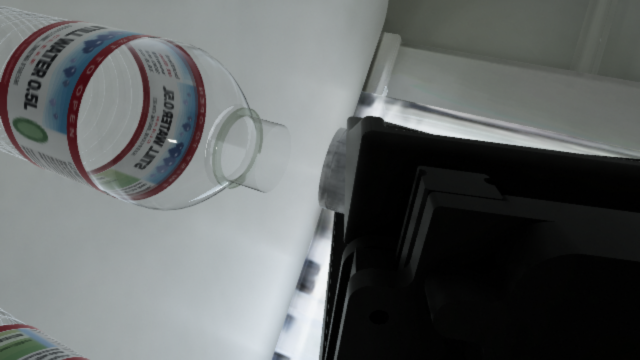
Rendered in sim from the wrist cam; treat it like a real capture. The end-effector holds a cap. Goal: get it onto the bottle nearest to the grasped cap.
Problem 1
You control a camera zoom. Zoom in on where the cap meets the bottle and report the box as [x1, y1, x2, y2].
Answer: [150, 70, 390, 310]
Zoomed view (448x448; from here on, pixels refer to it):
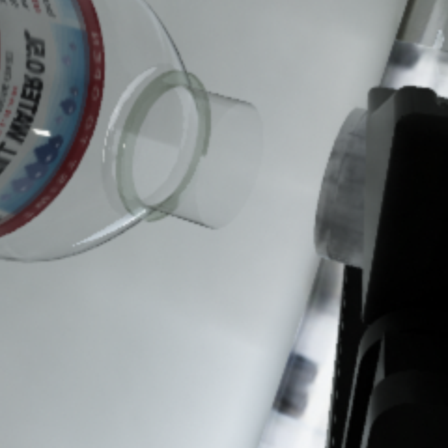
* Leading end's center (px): (340, 182)
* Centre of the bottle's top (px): (171, 148)
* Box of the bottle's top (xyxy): [122, 71, 212, 222]
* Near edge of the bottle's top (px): (127, 136)
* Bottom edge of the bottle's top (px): (149, 222)
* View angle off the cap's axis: 77°
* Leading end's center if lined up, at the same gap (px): (327, 194)
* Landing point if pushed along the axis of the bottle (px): (189, 138)
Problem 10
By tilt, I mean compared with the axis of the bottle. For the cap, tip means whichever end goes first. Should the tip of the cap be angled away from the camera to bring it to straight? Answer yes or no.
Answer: yes
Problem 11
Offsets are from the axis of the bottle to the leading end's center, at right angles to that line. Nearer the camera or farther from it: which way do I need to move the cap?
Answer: Nearer the camera.
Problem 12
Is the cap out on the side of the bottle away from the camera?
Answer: Yes
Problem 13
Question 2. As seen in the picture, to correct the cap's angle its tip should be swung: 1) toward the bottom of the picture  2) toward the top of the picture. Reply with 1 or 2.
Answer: 2
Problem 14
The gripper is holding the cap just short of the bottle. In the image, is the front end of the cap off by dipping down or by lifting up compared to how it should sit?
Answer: down
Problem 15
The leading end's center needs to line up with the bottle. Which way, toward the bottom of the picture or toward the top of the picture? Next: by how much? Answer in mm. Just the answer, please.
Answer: Down, 3 mm
